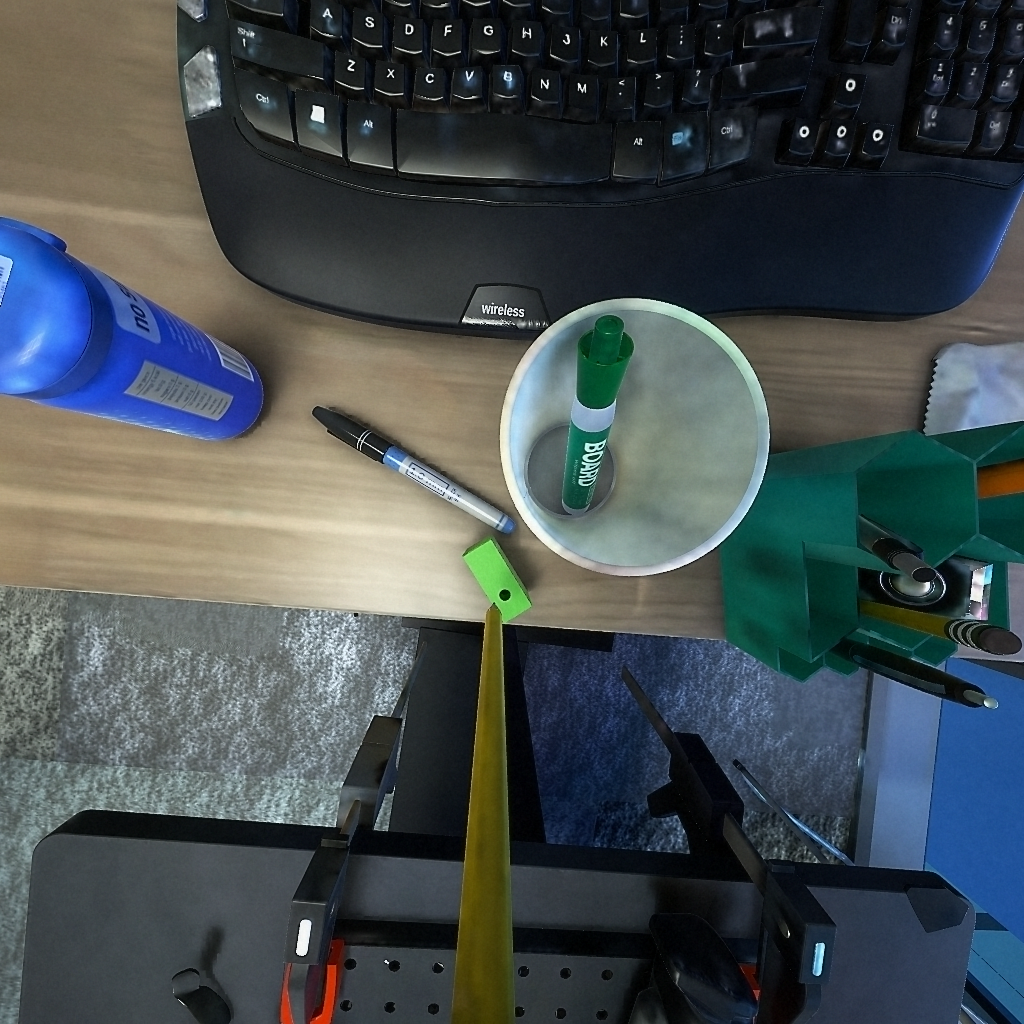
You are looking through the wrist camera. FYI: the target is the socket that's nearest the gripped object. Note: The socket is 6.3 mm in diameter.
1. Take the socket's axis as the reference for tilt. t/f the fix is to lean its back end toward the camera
true
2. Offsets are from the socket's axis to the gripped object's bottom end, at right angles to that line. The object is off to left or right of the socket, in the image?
Left
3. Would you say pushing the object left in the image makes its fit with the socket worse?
Yes
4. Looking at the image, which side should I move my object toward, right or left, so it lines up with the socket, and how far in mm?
Right, 5.8 mm
